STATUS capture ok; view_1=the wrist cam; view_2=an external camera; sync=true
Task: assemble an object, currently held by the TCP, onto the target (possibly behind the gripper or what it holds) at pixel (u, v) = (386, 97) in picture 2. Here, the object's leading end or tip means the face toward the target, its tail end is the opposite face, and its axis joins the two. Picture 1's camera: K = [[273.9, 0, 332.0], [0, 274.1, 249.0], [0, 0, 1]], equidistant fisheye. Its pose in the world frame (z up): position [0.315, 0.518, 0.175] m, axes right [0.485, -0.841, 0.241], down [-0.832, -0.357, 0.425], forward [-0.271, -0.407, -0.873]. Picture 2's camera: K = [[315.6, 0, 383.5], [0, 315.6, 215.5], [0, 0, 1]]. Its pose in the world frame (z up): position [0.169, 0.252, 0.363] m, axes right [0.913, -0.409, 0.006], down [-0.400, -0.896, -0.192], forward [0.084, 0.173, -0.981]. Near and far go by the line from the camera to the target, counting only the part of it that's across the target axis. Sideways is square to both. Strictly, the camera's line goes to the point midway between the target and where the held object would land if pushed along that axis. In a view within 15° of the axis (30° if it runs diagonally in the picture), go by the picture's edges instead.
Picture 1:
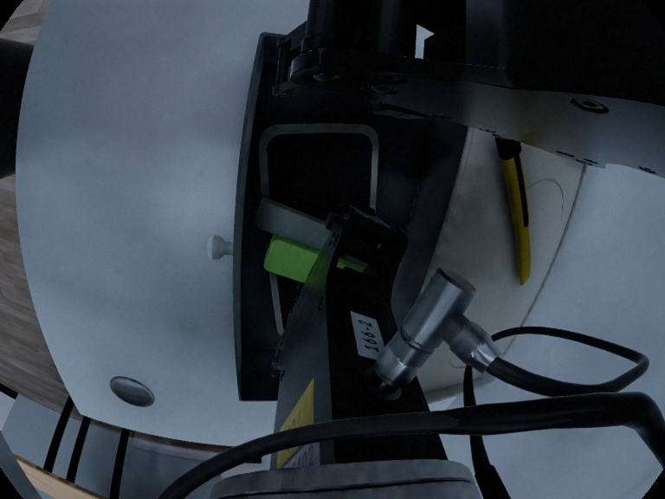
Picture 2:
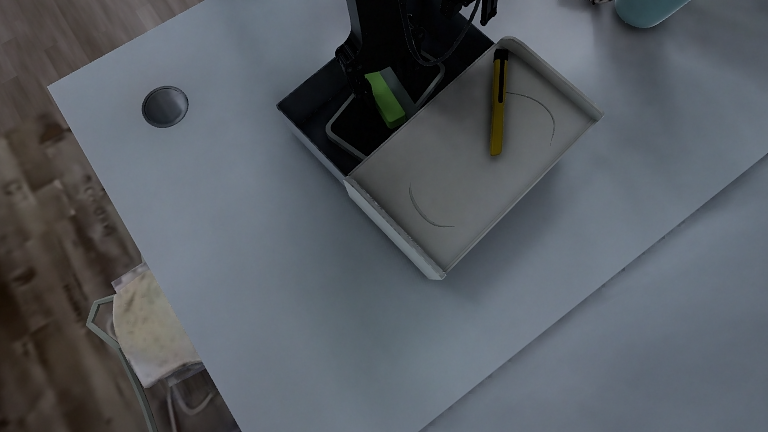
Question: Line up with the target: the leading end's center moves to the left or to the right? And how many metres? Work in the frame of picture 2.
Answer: Left, 0.0002 m

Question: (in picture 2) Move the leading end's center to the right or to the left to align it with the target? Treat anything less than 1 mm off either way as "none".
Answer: none

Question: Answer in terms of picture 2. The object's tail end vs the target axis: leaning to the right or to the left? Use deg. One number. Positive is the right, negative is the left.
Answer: -3

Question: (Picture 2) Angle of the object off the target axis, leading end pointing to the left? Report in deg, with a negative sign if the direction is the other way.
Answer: -3

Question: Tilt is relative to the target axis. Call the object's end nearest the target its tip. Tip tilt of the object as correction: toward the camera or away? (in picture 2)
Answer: As correction, the tip should be tilted 4° away from the camera.

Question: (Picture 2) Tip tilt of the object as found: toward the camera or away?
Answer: As found, the tip is tilted 4° toward the camera.
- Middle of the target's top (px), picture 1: (322, 246)
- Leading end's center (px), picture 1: (325, 252)
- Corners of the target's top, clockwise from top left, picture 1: (257, 125), (380, 124), (366, 327), (278, 341)
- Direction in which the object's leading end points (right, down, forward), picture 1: [-0.15, -0.40, 0.90]
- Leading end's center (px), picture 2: (386, 95)
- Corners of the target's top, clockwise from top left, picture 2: (400, 35), (449, 66), (371, 166), (320, 130)
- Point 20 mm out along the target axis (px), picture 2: (386, 88)
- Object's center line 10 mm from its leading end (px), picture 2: (386, 89)
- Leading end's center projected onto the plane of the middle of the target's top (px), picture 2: (386, 98)
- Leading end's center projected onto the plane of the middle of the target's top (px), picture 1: (323, 247)

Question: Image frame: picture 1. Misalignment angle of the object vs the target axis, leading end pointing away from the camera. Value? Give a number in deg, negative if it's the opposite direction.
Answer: 4

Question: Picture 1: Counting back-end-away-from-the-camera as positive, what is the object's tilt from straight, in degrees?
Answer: -4 degrees
